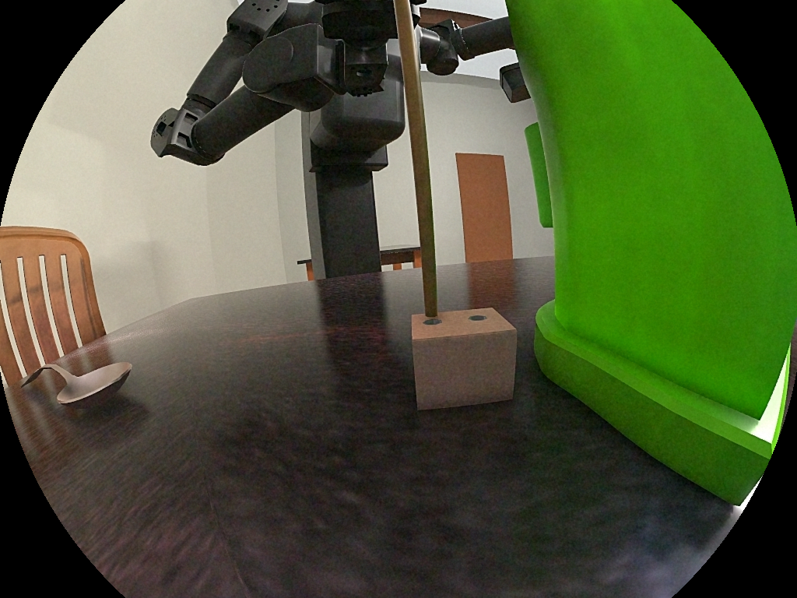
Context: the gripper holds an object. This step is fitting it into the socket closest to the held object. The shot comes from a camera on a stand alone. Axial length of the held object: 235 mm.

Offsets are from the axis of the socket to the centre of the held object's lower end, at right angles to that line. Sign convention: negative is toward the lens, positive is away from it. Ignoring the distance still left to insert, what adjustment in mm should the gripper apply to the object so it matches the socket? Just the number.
-5.1
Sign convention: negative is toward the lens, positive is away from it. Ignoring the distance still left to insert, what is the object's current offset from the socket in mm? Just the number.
5.1
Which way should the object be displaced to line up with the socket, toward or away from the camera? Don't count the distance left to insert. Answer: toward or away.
toward
